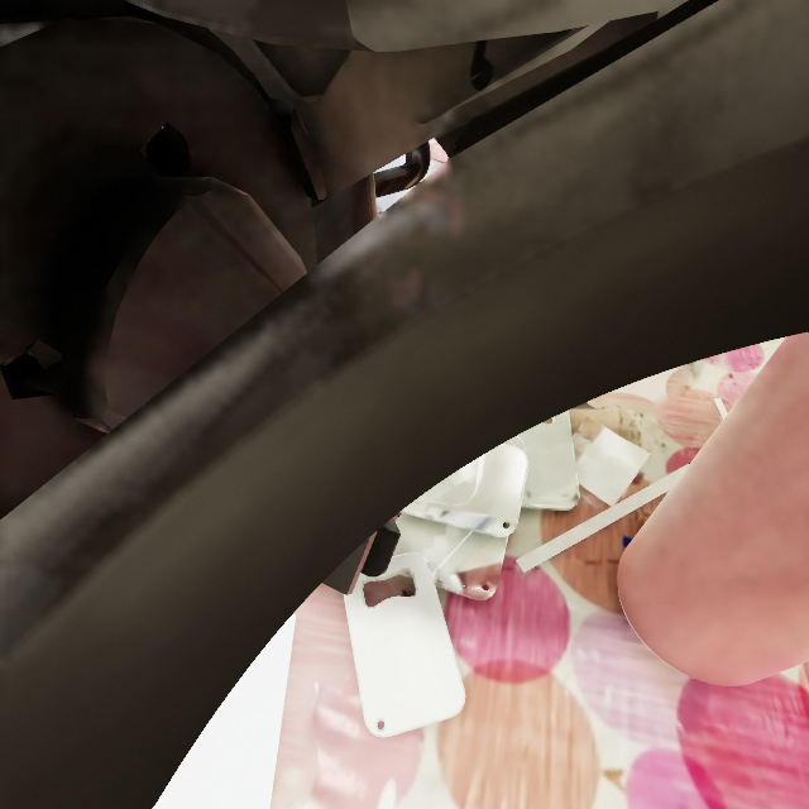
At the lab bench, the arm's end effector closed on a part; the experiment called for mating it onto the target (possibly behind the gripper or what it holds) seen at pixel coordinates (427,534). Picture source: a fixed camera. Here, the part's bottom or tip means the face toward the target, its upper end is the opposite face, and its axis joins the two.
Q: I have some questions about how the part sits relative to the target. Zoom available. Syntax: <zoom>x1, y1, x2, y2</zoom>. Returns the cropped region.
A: <zoom>230, 370, 610, 750</zoom>
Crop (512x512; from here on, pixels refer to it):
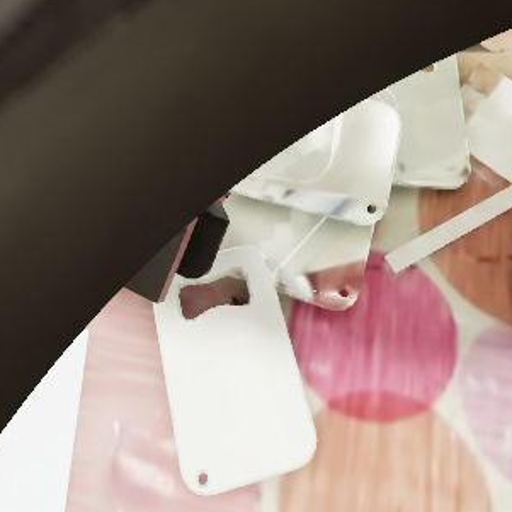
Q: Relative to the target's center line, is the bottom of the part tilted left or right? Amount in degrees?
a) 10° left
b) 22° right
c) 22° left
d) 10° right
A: d
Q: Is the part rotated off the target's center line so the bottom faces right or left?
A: right
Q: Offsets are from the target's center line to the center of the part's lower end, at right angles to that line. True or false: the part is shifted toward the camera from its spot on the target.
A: False
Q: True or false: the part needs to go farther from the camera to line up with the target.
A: False
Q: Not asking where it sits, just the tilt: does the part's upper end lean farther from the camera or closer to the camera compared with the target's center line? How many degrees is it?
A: closer, 26°
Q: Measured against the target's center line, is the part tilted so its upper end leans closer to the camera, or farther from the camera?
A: closer
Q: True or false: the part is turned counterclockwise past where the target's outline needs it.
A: True
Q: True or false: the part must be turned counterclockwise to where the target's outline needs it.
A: False
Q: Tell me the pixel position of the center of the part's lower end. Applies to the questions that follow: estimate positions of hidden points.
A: (292, 145)
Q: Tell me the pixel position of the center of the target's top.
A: (265, 221)
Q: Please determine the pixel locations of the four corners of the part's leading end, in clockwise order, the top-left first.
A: (211, 69), (405, 108), (382, 230), (184, 179)
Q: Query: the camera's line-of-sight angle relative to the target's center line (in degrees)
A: 25°
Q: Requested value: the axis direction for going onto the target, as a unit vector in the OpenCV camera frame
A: [0.04, 0.64, 0.77]
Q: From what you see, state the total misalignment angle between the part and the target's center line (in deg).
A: 28°
